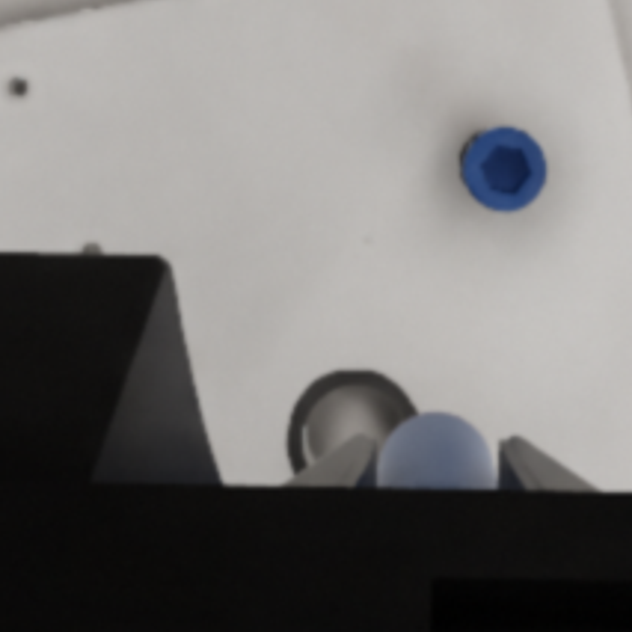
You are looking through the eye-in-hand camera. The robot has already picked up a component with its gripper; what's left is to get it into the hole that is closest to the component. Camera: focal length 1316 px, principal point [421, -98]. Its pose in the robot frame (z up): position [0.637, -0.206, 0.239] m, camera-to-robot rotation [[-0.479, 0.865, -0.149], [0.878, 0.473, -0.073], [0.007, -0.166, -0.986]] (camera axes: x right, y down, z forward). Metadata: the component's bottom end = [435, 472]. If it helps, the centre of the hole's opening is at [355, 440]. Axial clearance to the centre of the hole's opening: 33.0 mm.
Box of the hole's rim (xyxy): [302, 385, 408, 496]
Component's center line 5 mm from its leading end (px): [436, 481]
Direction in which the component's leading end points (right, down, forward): [0.00, 0.19, 0.98]
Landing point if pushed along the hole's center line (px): [432, 419]
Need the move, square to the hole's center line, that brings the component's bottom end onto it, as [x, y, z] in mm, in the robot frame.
[8.8, -9.3, 0.0]
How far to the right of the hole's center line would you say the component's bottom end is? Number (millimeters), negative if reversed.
12
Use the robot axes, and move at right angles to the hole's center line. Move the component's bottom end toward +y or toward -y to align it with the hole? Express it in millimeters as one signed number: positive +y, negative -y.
-9
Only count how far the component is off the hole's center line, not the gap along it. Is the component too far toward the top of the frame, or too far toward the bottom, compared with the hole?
Too far toward the top
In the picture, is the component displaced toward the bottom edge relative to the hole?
No
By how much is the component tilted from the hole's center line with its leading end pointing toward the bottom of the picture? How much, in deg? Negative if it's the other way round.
1
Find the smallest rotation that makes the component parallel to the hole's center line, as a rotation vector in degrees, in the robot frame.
[-1, 1, 0]
